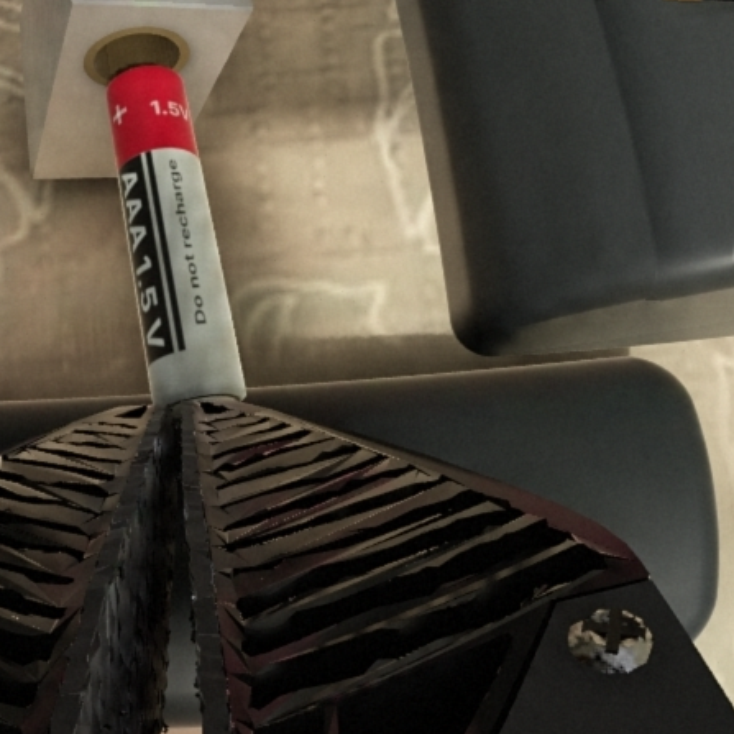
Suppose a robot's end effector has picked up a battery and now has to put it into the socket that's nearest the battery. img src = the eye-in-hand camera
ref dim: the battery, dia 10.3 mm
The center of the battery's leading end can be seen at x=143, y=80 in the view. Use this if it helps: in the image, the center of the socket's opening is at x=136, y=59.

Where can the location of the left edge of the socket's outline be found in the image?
x=93, y=66
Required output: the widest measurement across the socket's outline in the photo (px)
87 px
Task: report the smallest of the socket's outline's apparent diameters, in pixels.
49 px
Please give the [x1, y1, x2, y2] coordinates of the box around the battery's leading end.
[105, 56, 180, 103]
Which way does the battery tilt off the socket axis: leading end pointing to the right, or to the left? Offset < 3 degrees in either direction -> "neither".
neither
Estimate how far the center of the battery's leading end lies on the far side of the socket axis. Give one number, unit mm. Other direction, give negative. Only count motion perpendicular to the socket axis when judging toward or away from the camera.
+2.5
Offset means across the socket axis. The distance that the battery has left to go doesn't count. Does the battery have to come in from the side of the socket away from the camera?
Yes
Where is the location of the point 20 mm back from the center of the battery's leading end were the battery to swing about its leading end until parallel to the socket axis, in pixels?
x=164, y=217
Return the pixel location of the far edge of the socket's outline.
x=140, y=82
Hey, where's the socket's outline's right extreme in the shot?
x=180, y=52
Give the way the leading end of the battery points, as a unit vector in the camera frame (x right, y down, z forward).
[-0.16, -0.90, 0.41]
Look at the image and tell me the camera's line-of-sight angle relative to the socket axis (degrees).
55 degrees
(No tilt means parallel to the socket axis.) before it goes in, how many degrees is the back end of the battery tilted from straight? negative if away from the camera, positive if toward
+4°
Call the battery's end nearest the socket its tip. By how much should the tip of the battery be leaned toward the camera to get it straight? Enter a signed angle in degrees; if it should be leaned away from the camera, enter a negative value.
4°
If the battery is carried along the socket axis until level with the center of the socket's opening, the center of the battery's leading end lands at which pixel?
x=141, y=69
